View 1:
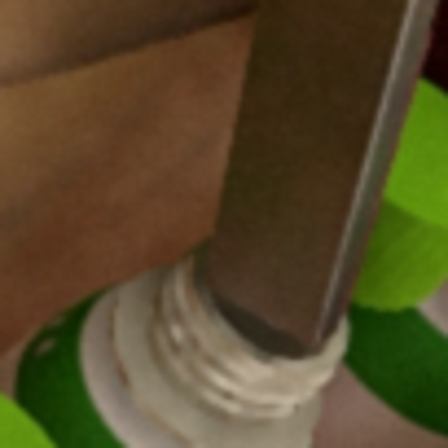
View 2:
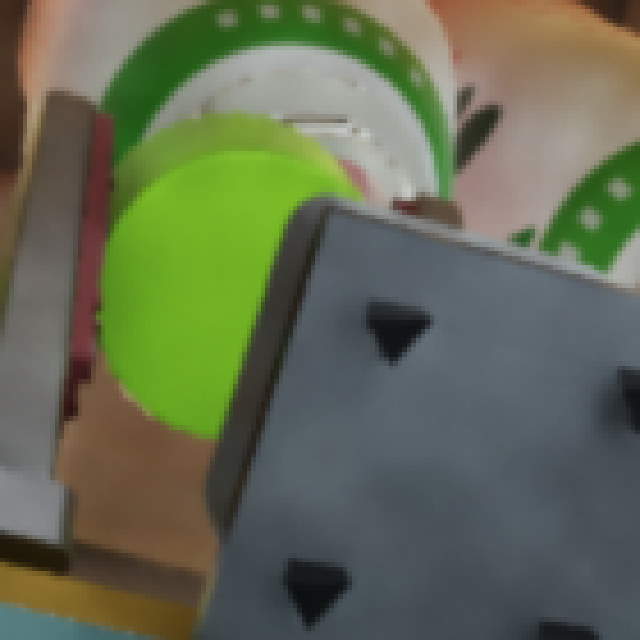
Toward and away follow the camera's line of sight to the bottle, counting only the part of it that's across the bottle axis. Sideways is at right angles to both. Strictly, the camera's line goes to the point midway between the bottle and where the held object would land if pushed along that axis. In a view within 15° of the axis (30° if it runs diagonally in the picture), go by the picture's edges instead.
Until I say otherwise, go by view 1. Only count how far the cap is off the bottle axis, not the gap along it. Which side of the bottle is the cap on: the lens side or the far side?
the far side

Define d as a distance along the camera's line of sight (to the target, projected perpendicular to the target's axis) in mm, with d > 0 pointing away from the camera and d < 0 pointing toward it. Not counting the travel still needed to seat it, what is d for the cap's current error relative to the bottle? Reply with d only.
11.1

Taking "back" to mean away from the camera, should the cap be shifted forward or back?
forward
